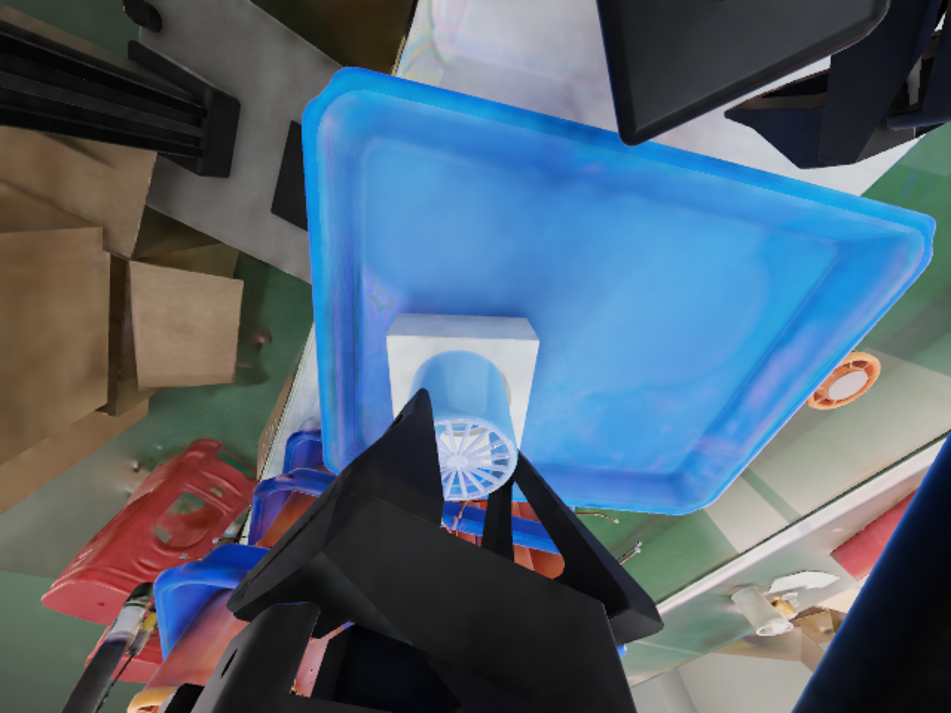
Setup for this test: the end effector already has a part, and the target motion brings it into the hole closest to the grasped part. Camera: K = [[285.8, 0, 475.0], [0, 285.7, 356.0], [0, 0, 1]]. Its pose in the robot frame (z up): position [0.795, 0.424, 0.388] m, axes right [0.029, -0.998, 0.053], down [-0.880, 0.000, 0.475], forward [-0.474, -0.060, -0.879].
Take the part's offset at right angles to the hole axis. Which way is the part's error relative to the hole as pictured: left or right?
Left
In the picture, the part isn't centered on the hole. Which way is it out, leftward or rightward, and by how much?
Leftward, 3 mm
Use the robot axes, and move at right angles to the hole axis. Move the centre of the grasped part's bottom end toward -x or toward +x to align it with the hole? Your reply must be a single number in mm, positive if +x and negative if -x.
-9
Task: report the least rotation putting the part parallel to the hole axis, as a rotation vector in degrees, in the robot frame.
[0, 0, 0]
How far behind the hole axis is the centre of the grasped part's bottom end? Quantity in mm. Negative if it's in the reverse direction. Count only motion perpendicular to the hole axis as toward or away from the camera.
-9
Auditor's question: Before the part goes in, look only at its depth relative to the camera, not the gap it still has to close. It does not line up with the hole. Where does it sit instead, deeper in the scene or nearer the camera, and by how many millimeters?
Nearer the camera, 9 mm
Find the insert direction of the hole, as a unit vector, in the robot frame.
[0.00, 0.00, -1.00]
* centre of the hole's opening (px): (462, 400)
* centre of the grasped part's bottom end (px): (458, 390)
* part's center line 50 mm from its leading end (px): (457, 455)
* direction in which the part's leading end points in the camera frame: [-0.04, -0.48, 0.88]
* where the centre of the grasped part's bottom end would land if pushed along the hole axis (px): (458, 389)
